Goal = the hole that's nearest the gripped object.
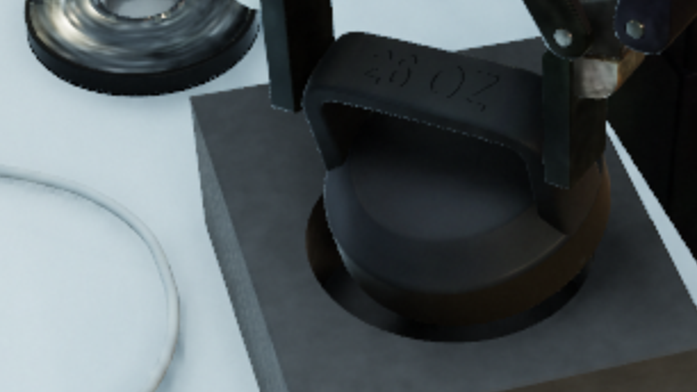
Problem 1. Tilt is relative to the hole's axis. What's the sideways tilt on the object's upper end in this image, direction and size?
Left, 12°
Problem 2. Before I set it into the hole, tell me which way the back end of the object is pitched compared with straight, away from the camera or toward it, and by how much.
Toward the camera by 10°
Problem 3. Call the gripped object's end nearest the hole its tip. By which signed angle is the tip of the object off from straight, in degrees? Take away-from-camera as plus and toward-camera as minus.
+10°
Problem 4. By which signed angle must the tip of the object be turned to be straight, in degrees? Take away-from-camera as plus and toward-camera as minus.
-10°
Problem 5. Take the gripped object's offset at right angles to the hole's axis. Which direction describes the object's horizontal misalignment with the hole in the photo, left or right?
Right
